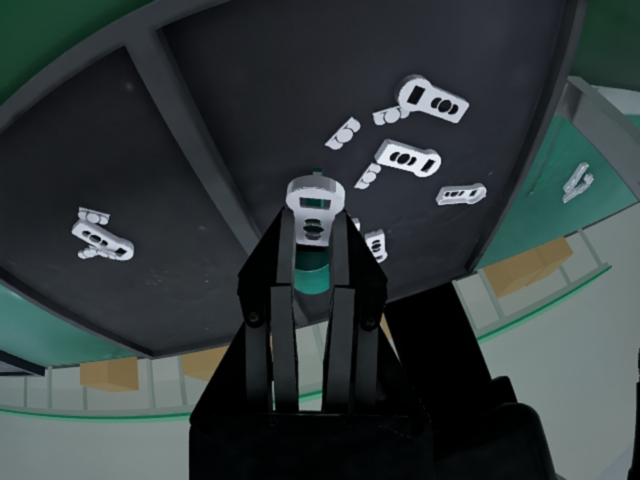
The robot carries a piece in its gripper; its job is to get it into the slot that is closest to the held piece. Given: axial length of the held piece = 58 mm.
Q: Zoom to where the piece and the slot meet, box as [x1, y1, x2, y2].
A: [230, 150, 380, 300]
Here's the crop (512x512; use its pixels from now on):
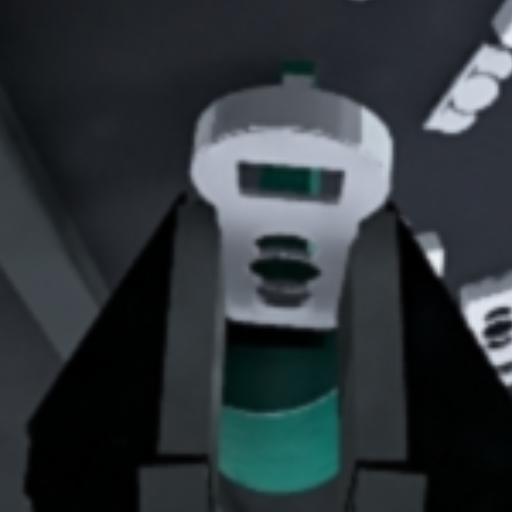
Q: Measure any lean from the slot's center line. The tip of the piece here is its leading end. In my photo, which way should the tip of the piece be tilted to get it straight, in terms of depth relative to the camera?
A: Toward the camera
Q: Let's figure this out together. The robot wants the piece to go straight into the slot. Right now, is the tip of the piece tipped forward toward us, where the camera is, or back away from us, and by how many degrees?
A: Back away from us, 10.2 degrees.
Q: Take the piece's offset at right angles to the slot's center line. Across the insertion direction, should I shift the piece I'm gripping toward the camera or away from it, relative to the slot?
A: I should shift it toward the camera.
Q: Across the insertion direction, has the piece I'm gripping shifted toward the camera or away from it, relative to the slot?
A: It has shifted away from the camera.
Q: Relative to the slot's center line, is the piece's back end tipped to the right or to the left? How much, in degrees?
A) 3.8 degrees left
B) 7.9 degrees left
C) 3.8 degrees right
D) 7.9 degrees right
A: C
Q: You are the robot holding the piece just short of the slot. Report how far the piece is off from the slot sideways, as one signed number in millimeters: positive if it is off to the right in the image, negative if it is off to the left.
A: +2.9 mm
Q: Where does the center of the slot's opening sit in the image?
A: (269, 325)
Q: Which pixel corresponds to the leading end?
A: (283, 303)
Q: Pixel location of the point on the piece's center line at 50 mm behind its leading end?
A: (293, 138)
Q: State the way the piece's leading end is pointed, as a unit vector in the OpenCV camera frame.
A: [-0.04, 0.39, 0.92]
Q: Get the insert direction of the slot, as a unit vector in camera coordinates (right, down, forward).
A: [0.05, 0.54, 0.84]
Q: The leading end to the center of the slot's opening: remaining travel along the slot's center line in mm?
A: 4.0 mm
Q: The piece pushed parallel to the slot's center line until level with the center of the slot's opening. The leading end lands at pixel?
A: (285, 316)
